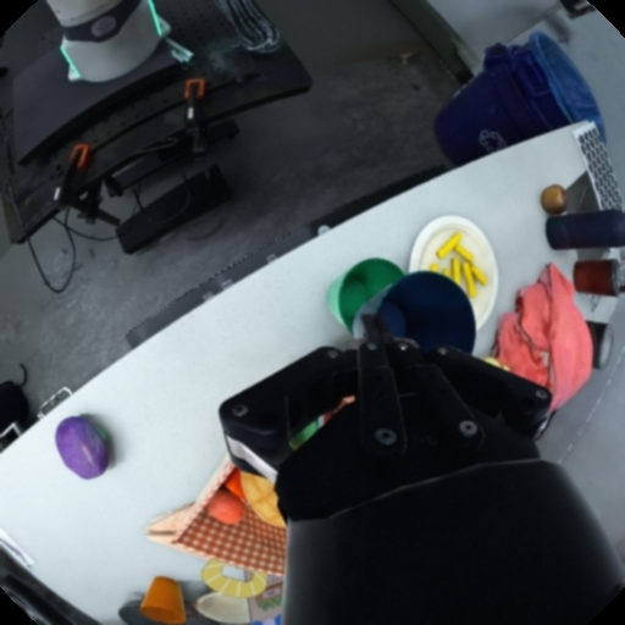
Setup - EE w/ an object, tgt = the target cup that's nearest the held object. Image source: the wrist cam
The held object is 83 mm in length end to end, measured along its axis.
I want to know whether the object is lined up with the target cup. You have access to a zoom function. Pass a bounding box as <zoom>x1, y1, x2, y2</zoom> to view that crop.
<zoom>260, 210, 470, 420</zoom>
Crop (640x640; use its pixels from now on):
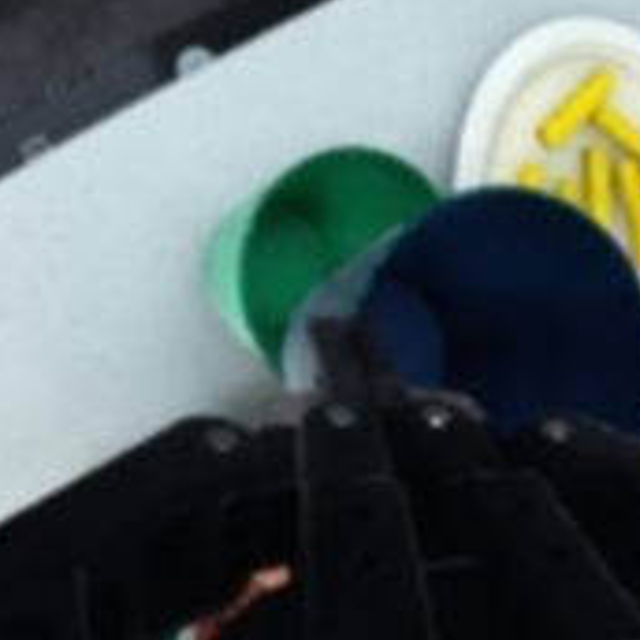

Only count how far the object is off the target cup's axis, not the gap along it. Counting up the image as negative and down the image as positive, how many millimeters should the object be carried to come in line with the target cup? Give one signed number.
-23.7 mm

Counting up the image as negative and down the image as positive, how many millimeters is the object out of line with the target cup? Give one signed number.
+23.7 mm

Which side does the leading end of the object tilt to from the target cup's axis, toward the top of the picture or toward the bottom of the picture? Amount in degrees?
down, 4 degrees

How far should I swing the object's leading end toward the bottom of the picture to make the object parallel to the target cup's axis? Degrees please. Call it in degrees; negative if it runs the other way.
-4

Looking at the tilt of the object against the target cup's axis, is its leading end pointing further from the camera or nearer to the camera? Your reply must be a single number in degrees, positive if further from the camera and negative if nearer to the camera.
+6

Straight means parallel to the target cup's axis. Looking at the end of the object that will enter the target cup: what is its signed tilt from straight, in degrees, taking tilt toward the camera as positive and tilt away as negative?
-6°

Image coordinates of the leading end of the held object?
[367, 357]

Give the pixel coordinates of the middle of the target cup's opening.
[359, 275]

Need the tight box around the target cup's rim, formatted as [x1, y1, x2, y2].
[242, 151, 462, 397]

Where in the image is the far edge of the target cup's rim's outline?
[460, 297]

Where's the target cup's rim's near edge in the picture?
[245, 250]

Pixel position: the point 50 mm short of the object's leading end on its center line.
[444, 368]

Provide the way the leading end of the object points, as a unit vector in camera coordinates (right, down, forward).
[-0.15, 0.00, 0.99]

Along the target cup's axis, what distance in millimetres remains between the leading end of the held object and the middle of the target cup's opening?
Unclear at this size: about 0 to 19 mm. A closer look would settle it.

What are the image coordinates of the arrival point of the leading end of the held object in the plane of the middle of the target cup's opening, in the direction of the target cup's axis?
[346, 351]
